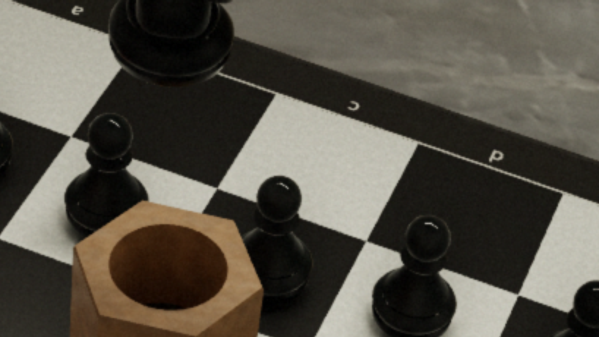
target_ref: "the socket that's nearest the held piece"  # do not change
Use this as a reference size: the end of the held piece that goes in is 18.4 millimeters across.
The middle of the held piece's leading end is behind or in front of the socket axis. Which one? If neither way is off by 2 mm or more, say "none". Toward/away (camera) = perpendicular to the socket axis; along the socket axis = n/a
Behind

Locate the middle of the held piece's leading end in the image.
(169, 50)

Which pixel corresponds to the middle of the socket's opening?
(168, 266)

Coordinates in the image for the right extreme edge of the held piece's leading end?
(229, 56)

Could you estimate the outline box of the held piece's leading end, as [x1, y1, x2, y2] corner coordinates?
[109, 12, 229, 90]

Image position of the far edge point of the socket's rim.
(171, 224)

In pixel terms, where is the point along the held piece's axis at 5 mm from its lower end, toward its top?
(171, 24)

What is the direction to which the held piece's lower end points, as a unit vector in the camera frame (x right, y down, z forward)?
[-0.15, 0.68, 0.72]

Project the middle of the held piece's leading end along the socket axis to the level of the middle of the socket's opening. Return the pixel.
(154, 239)

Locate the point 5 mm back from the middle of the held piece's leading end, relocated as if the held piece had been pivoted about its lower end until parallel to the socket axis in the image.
(171, 24)
